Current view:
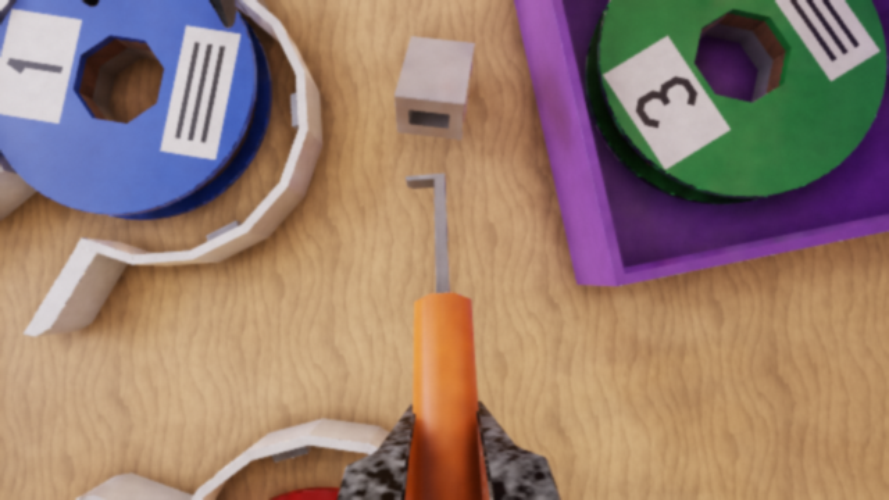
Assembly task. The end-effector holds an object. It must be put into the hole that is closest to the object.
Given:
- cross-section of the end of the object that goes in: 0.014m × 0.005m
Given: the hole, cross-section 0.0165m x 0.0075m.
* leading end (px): [425, 178]
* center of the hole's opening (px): [428, 119]
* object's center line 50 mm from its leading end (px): [426, 305]
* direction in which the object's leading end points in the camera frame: [-0.03, -0.85, 0.52]
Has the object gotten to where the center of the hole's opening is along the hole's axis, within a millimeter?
no
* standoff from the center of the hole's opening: 32.2 mm
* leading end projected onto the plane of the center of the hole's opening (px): [438, 116]
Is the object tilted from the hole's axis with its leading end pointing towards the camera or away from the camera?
away
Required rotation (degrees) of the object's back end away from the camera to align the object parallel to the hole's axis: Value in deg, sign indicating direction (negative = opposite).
2
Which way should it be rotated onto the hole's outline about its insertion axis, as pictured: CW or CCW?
CW
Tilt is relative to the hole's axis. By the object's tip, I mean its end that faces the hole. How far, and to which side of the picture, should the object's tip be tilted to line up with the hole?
9° to the right
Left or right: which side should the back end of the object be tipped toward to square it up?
Left
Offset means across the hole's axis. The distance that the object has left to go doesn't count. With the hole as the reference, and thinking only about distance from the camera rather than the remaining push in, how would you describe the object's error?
Closer to the camera than the target
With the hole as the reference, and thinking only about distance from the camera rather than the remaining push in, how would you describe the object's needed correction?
Further from the camera
